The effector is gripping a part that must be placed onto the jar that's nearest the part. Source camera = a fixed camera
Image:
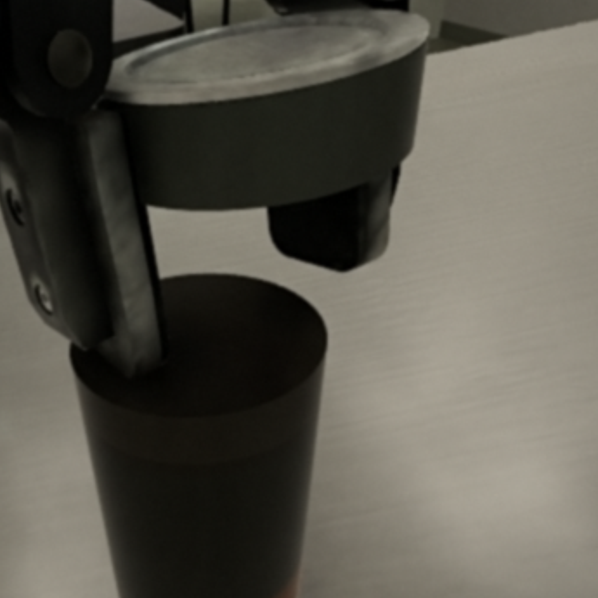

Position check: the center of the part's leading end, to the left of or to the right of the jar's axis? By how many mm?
Right, 8.8 mm
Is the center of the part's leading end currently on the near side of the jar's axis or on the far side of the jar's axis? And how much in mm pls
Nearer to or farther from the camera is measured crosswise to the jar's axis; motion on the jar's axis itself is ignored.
Far side, 6.8 mm
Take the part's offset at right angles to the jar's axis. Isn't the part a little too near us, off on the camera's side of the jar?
No
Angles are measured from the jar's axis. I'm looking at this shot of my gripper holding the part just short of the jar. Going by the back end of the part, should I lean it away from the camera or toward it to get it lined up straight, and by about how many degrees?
Toward the camera, 1.9°
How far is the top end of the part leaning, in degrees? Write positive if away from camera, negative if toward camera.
+1.9°
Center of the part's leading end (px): (250, 152)
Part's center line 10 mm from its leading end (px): (249, 73)
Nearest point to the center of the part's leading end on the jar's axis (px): (184, 177)
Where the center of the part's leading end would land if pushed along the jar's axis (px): (247, 309)
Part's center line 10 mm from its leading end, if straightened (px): (251, 73)
